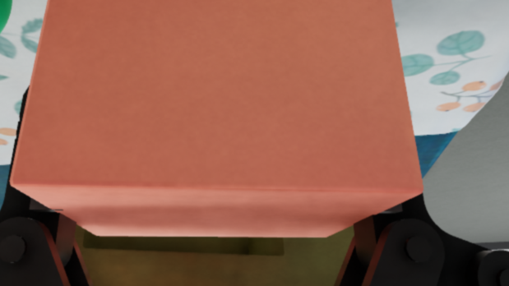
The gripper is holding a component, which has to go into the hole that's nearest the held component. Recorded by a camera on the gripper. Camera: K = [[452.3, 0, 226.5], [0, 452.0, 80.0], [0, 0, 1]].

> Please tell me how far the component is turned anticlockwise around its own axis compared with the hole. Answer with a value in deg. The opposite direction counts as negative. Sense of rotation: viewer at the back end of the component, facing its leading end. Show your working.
Across its leading end, its midline runs from (107, 128) to (318, 133)
Matched to the hole, that would run from (107, 128) to (318, 133)
So it's rolled about 0°
So: 0
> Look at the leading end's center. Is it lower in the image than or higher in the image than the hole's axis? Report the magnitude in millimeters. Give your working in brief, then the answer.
Leading end at (214, 131), hole at (192, 158)
Gap along the axis ≈ 26.8 mm
Pushed straight in, it lands at (191, 158)
Its miss has a component of 0.2 px toward the top of the picture
Scale that way ≈ 2.48 px/mm
Offset = 0.2 / 2.48 = 0.1 mm
So: 0.1 mm higher
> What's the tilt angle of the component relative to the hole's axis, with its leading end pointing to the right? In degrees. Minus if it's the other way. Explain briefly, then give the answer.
Leading end at (214, 131)
50 mm back along its center line: (225, 61)
If it were straight, that would be at (280, 53)
The difference has a component of 53.4 px to the left
At about 3.91 px/mm, that's 53.4 / 3.91 = 13.7 mm
Its back end leans asin(13.7 / 50) = 16° that way, so its leading end points to the right
So: 16
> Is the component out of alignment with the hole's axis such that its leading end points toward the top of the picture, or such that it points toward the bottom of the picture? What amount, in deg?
5 degrees up
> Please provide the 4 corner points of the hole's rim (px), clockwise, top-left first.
(106, 66), (271, 93), (284, 256), (82, 248)
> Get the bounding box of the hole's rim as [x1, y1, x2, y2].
[82, 66, 284, 256]
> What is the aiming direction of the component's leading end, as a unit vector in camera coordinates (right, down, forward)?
[-0.08, 0.43, 0.90]
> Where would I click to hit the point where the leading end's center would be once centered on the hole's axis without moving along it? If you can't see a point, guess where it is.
(215, 131)
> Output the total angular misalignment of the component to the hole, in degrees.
17
